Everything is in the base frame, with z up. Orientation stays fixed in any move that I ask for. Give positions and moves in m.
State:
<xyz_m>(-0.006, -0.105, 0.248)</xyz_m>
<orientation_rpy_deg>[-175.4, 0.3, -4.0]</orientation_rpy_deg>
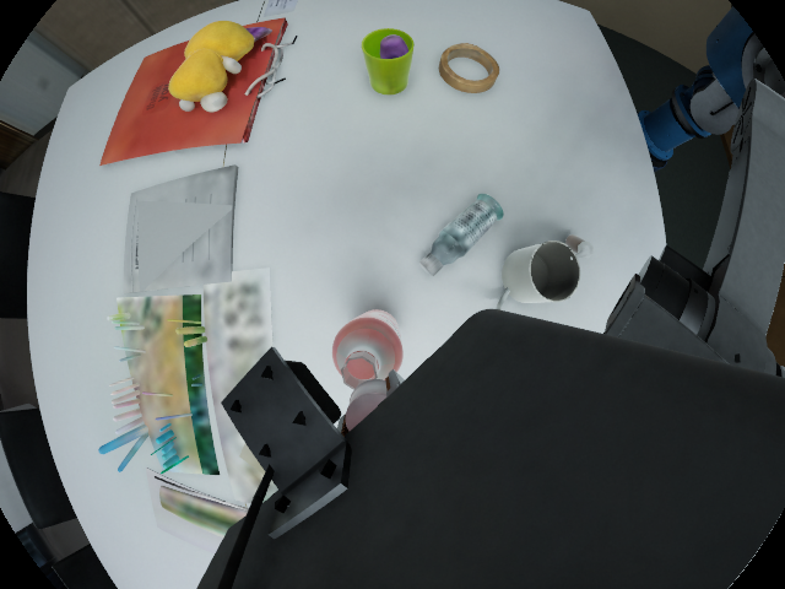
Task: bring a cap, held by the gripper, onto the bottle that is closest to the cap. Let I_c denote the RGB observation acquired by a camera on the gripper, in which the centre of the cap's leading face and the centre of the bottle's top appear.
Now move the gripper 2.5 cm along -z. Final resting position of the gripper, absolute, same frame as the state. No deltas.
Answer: (-0.006, -0.105, 0.223)
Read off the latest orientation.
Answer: [-175.4, 0.3, -4.0]
